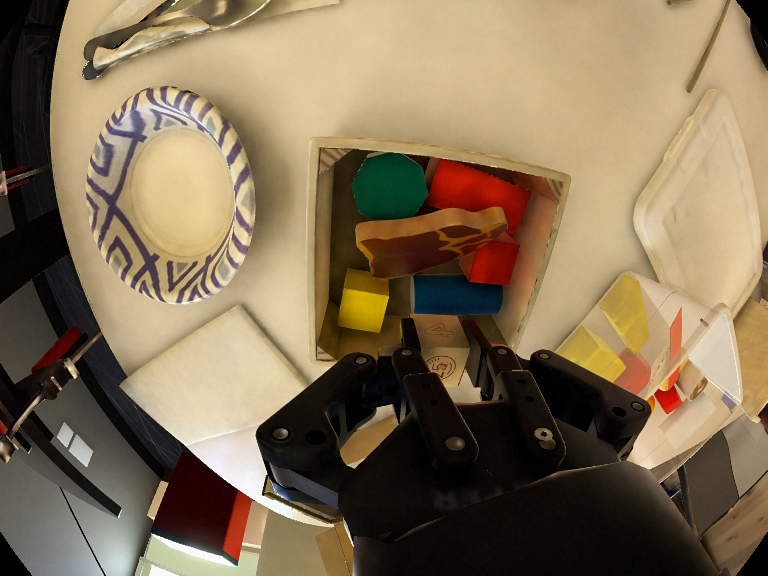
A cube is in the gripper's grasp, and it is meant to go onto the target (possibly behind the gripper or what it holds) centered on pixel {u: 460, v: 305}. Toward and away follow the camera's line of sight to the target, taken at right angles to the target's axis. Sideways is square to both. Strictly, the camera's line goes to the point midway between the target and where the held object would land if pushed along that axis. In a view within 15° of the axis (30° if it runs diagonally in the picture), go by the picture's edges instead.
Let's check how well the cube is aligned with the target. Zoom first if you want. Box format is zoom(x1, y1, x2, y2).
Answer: zoom(290, 150, 590, 450)
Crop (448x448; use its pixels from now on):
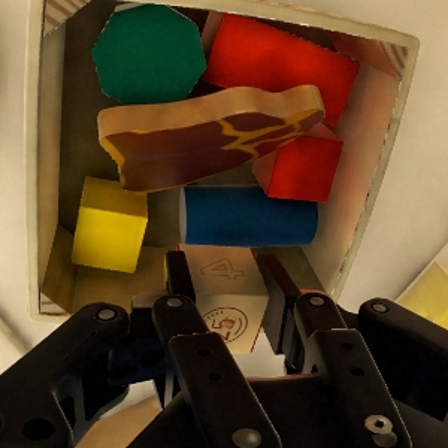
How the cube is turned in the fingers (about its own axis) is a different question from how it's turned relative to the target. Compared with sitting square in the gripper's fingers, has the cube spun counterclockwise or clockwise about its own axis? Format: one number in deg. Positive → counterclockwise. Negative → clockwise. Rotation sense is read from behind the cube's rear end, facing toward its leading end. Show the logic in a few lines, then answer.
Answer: Across its leading end, its midline runs from [171, 273] to [243, 276]
Square in the fingers, that would run from [170, 275] to [243, 273]
So it's rolled about 5° clockwise
So: -5
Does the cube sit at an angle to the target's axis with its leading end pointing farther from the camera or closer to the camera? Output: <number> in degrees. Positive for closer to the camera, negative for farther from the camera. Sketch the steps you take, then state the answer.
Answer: Leading end at [207, 274]
20 mm back along its center line: [216, 308]
If it were straight, that would be at [215, 307]
The difference has a component of 1.1 px farther from the camera
At about 2.05 px/mm, that's 1.1 / 2.05 = 0.5 mm
Its rear end leans asin(0.5 / 20) = 1° that way, so its leading end points closer to the camera
So: 1
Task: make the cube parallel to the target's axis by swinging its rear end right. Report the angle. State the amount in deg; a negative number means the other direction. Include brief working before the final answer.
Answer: Leading end at [207, 274]
20 mm back along its center line: [216, 308]
If it were straight, that would be at [215, 307]
The difference has a component of 0.3 px right
At about 2.75 px/mm, that's 0.3 / 2.75 = 0.1 mm
Its rear end leans asin(0.1 / 20) = 0° that way
So: 0
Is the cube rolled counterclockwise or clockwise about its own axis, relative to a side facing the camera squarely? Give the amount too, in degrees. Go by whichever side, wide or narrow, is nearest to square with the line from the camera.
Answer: Clockwise, 22°
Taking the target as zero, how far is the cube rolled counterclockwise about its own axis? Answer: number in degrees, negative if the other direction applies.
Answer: -6
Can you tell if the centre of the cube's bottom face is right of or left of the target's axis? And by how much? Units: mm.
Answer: Left, 24.2 mm
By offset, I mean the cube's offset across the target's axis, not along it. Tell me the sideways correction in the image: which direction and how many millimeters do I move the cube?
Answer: Right, 24.2 mm
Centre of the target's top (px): [254, 232]
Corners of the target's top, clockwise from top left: [186, 222], [319, 219], [315, 240], [185, 244]
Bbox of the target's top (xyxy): [185, 219, 319, 244]
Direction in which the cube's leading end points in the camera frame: [-0.04, -0.49, 0.87]
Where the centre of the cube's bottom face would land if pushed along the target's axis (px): [199, 242]
